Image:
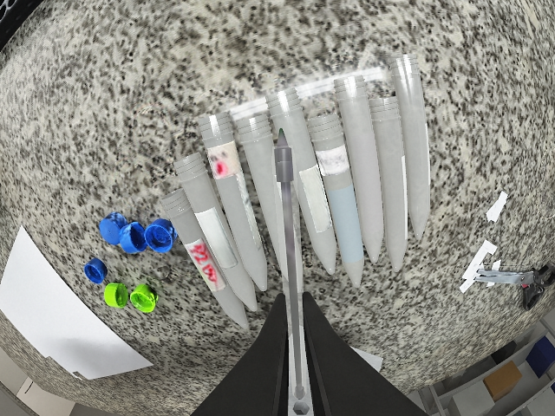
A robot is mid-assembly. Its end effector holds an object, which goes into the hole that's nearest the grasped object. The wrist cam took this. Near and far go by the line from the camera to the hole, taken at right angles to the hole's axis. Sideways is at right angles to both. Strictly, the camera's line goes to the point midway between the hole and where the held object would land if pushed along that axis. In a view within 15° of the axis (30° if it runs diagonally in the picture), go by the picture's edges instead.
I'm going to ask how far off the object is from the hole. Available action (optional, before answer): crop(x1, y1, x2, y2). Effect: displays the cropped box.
crop(230, 316, 330, 416)
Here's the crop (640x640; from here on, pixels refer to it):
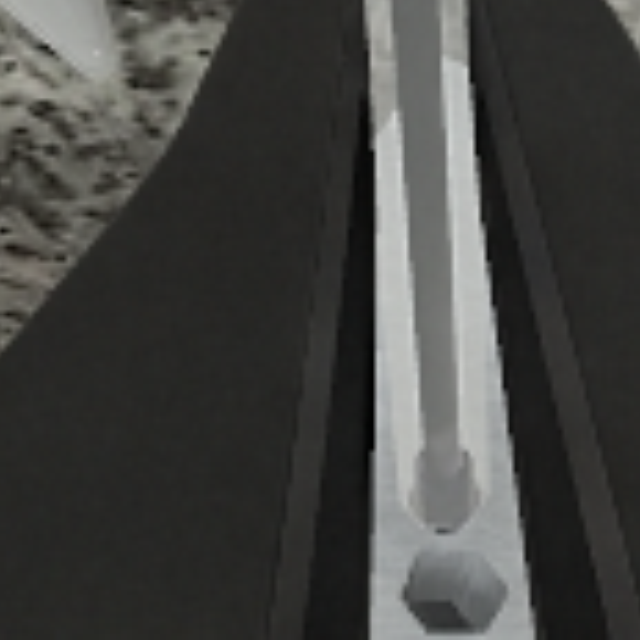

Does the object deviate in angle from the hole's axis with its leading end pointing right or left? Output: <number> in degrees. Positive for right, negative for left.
13

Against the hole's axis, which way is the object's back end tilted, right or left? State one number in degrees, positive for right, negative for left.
-13

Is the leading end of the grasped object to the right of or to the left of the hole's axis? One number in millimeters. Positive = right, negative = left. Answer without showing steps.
-4.0

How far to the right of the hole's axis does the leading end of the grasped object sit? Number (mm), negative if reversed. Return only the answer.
-4.0

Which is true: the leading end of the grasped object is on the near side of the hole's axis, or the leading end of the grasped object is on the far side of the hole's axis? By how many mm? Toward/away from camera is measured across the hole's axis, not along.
Far side, 1.6 mm

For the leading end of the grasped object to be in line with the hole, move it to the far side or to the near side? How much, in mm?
Near side, 1.6 mm

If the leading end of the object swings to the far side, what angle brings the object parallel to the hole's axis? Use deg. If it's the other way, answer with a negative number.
1

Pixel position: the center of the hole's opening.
[452, 590]

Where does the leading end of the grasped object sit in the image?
[445, 508]

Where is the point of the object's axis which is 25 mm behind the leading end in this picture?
[436, 360]

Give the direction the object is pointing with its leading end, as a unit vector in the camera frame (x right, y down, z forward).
[0.08, 0.96, 0.27]

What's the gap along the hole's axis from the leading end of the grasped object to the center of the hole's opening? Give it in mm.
13.9 mm

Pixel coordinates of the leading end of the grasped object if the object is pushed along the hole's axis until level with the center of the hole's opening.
[420, 564]

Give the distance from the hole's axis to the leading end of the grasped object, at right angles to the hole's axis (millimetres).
4.3 mm

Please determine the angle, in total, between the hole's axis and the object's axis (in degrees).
13°
